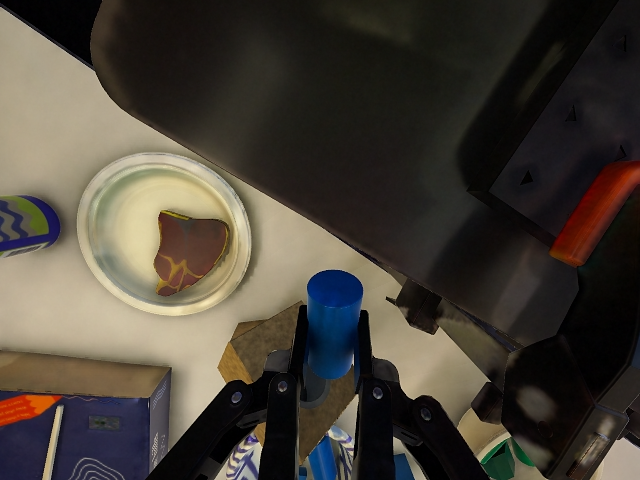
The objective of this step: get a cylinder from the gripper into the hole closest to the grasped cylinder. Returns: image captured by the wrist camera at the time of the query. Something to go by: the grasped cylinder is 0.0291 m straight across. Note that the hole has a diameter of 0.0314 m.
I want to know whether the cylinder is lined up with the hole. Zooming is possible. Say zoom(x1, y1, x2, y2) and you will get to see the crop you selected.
zoom(260, 240, 450, 430)
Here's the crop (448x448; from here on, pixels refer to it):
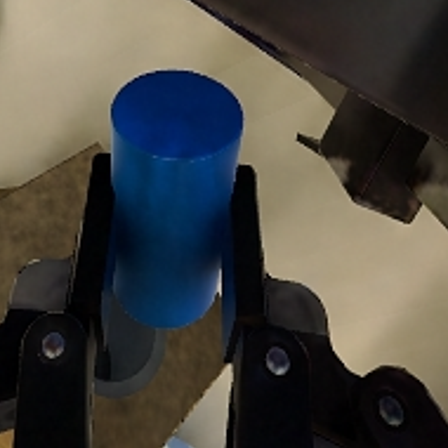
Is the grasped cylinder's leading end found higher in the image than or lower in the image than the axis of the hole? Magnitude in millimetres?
1.6 mm lower
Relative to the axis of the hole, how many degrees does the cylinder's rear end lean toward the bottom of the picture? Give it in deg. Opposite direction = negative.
-23
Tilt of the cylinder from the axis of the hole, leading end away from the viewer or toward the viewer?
away
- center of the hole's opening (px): (109, 322)
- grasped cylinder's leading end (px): (164, 276)
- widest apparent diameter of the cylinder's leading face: 107 px
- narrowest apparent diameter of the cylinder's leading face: 98 px
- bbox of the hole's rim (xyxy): [60, 270, 155, 381]
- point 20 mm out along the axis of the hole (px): (135, 296)
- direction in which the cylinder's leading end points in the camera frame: [-0.02, 0.86, 0.52]
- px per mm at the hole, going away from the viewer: 3.1
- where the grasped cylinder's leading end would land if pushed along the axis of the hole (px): (115, 324)
